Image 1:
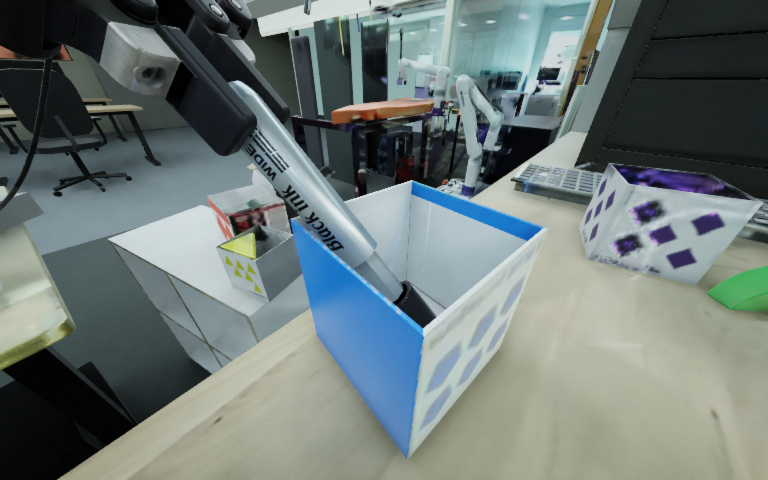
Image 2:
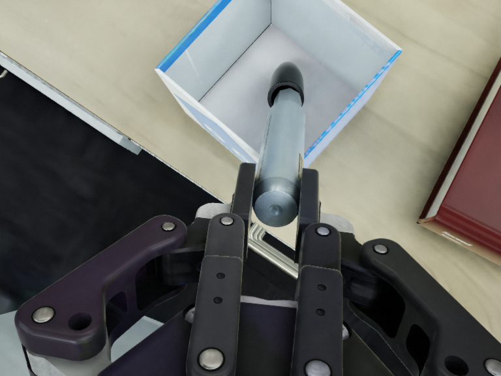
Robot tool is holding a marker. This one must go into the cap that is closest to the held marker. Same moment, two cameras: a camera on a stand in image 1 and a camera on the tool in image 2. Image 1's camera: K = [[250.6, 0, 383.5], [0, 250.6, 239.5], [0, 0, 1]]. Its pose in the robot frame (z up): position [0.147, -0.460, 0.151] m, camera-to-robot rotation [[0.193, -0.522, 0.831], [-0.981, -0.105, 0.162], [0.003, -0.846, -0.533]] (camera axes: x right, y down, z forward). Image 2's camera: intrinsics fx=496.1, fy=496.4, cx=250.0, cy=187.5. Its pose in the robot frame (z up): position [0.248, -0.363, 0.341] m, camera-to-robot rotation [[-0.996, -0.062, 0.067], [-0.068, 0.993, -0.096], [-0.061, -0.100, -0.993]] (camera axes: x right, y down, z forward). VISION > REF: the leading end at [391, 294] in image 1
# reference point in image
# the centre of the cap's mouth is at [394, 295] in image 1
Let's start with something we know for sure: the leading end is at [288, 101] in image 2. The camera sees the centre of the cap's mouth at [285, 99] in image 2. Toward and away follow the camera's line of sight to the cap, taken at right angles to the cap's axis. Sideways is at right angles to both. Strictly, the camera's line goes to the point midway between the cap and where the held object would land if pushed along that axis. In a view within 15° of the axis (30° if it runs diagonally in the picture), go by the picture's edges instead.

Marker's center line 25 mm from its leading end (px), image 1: [364, 262]
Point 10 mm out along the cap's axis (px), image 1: [384, 283]
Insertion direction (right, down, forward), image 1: [0.60, 0.73, 0.32]
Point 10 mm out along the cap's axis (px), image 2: [285, 105]
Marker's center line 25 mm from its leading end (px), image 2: [286, 117]
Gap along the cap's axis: 2.5 mm
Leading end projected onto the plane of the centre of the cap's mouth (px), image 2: [288, 99]
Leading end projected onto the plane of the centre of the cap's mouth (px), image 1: [394, 297]
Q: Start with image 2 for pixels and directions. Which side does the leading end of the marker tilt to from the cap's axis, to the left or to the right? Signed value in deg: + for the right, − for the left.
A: 1.3
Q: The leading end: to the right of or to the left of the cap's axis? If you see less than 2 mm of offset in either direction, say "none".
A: none
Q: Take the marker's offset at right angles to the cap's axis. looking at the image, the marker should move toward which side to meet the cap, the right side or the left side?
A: the left side
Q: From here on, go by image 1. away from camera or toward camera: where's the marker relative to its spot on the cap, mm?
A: toward camera, 1.2 mm
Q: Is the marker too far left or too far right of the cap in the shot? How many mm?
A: Left, 1.0 mm
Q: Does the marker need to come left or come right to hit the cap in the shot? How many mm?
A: Right, 1.0 mm
